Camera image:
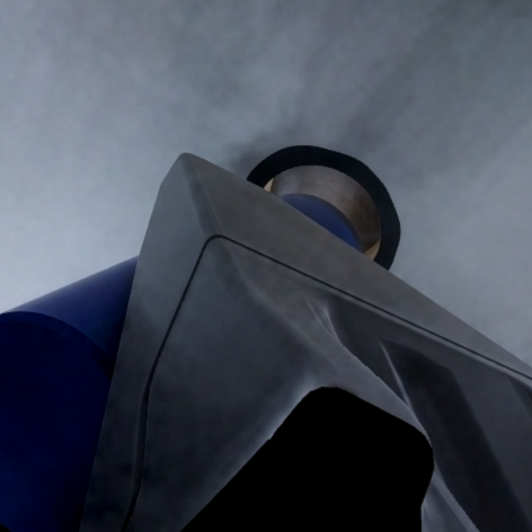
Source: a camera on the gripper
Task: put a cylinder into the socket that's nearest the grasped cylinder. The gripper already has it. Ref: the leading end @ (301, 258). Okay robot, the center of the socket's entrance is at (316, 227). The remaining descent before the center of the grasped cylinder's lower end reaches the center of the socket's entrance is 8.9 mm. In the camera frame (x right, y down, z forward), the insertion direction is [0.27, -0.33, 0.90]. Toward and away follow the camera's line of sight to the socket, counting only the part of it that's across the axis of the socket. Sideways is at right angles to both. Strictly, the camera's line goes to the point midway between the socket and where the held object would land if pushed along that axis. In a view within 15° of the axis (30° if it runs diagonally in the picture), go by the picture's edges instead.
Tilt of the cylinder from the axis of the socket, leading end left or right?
Right

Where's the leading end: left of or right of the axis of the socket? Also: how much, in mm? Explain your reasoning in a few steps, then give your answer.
Leading end at (301, 258), socket at (316, 227)
Gap along the axis ≈ 8.9 mm
Pushed straight in, it lands at (317, 229)
Its miss has a component of 2.0 px right
Scale that way ≈ 7.66 px/mm
Offset = 2.0 / 7.66 = 0.3 mm
So: Right, 0.3 mm

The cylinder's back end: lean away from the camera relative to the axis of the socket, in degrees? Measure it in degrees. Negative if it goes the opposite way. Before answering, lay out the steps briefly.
Leading end at (301, 258)
30 mm back along its center line: (180, 337)
If it were straight, that would be at (221, 405)
The difference has a component of 33.0 px closer to the camera
At about 9.15 px/mm, that's 33.0 / 9.15 = 3.6 mm
Its back end leans asin(3.6 / 30) = 7° that way, so its leading end points farther from the camera
So: -7

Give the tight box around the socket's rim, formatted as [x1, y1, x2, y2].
[253, 165, 380, 286]

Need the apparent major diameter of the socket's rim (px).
131 px

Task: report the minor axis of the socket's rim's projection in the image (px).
116 px

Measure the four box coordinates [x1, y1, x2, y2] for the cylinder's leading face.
[240, 192, 366, 322]

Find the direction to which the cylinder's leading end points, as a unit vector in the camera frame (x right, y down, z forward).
[0.38, -0.13, 0.91]
